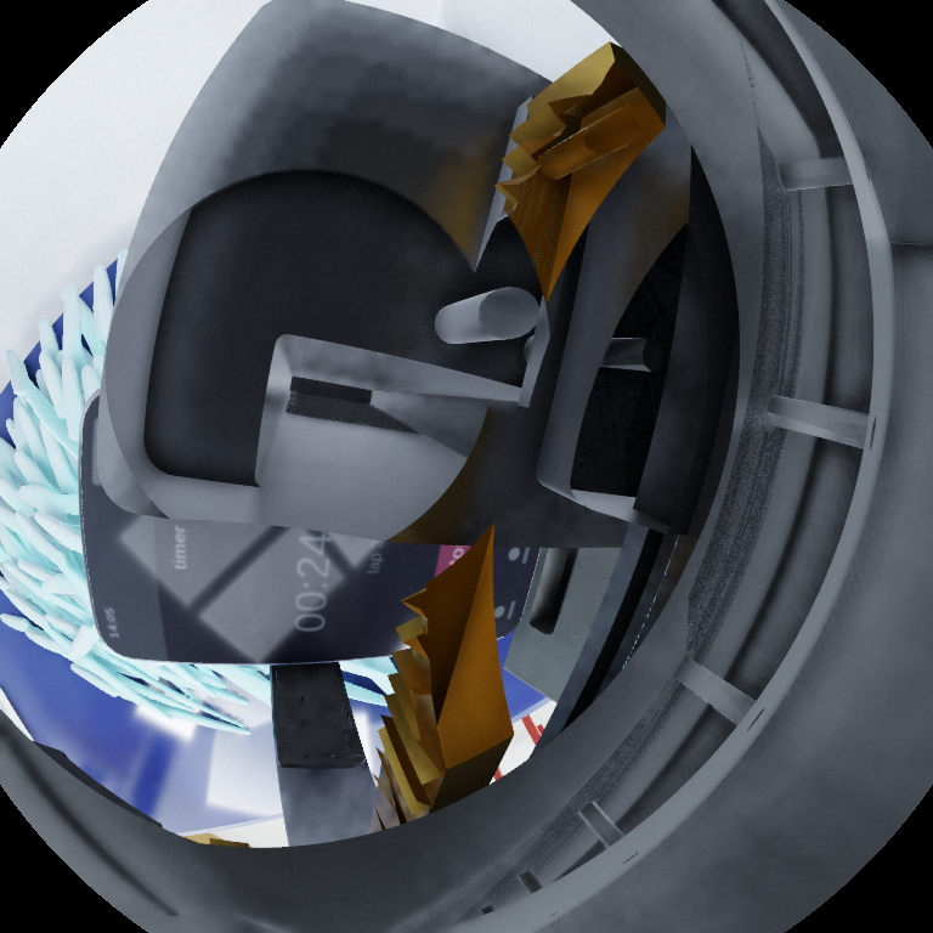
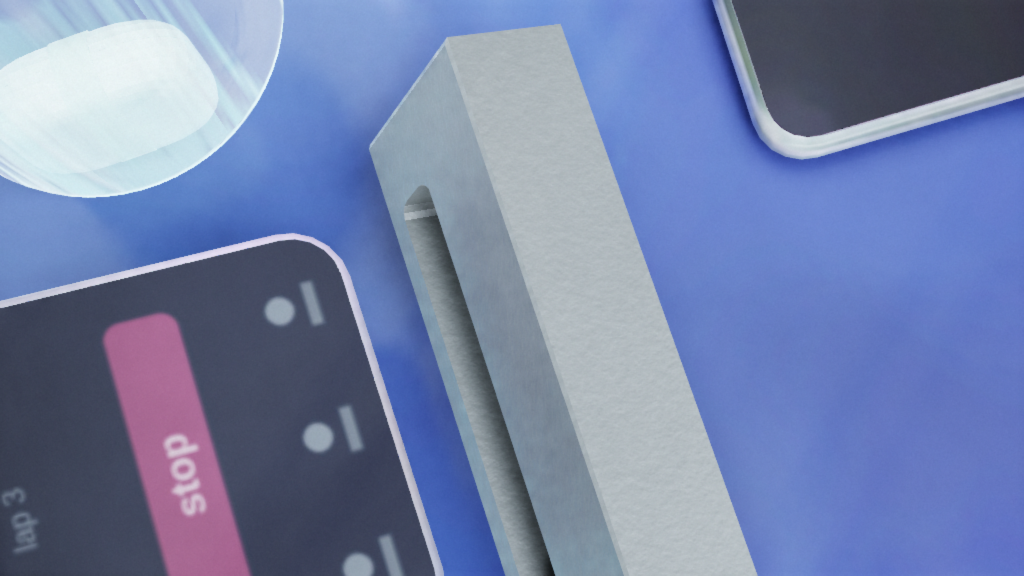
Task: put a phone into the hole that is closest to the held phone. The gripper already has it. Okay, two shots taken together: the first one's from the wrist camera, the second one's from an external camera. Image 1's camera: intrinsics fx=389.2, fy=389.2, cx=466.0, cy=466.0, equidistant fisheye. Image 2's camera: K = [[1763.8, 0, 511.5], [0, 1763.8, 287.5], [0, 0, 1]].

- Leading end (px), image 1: (534, 547)
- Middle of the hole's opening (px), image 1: (563, 546)
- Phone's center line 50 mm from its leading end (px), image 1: (419, 550)
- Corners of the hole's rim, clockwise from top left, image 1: (572, 446), (602, 453), (551, 637), (527, 623)
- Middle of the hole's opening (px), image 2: (478, 396)
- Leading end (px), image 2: (393, 422)
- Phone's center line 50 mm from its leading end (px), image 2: (119, 498)
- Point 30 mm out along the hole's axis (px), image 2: (327, 430)
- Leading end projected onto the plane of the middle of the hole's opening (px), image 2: (472, 404)
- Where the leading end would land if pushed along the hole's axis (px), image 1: (556, 544)
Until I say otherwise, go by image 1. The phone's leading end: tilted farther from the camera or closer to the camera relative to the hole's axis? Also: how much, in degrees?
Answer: Closer, 10 degrees
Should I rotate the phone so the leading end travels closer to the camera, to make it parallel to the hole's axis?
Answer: No
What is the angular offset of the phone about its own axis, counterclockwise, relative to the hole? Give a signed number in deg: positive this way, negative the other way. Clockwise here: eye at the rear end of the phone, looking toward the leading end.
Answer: 0
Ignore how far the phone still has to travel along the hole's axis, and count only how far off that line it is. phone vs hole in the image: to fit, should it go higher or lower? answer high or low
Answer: low
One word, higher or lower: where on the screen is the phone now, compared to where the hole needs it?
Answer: higher
